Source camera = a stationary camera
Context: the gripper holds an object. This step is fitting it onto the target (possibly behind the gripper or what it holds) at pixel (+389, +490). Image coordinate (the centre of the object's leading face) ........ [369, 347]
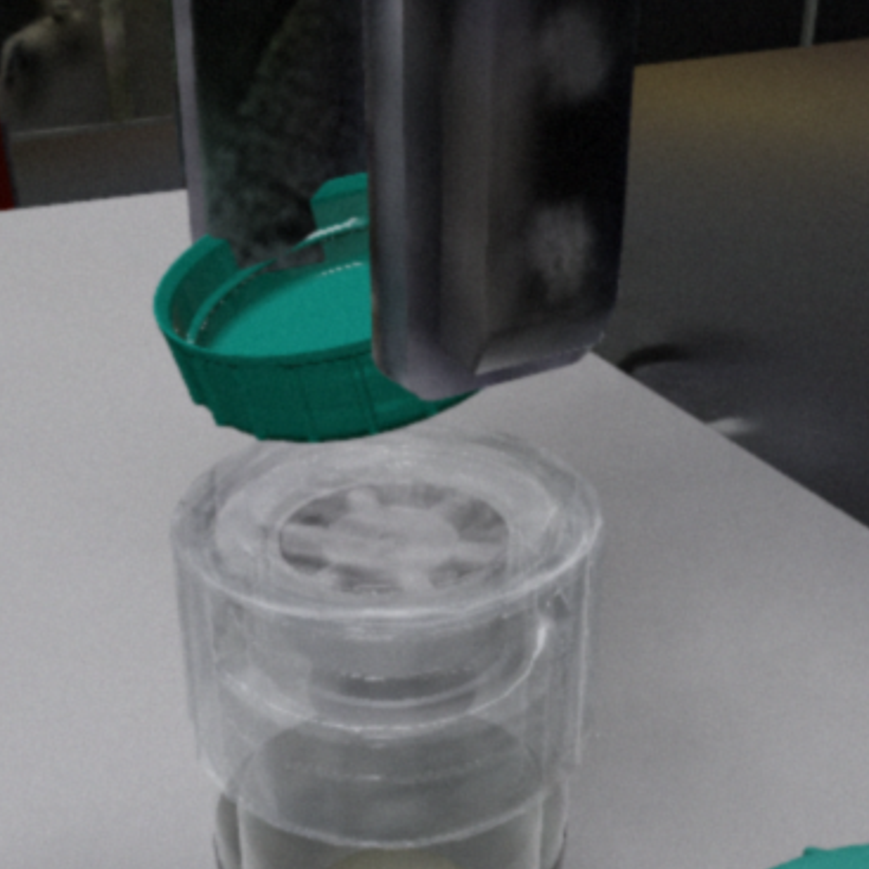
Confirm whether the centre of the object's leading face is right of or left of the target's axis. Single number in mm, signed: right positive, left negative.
-1.9

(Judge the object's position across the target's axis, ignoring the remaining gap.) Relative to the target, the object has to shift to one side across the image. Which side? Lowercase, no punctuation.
right

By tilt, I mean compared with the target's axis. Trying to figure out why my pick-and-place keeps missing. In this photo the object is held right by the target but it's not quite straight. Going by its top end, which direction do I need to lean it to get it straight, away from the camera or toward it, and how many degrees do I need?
Away from the camera, 8°

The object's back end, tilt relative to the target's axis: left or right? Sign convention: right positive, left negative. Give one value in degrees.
-13

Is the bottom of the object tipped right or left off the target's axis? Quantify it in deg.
13° right

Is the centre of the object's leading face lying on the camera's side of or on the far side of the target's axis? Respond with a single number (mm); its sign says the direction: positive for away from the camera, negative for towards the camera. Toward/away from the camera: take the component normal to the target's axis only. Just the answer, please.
9.2

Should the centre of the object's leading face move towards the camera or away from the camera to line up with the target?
Towards

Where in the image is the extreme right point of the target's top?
[562, 487]

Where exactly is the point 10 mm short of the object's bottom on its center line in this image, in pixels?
[346, 266]

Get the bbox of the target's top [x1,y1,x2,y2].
[214, 417, 562, 584]

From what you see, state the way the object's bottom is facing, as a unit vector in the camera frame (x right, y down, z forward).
[0.20, 0.79, 0.58]

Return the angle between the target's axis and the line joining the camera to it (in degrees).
62

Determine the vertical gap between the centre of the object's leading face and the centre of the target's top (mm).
13.0

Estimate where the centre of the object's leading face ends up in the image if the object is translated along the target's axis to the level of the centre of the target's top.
[372, 453]

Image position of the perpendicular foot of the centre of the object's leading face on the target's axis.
[387, 380]

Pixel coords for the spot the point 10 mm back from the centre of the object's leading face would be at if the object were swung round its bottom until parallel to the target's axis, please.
[367, 259]
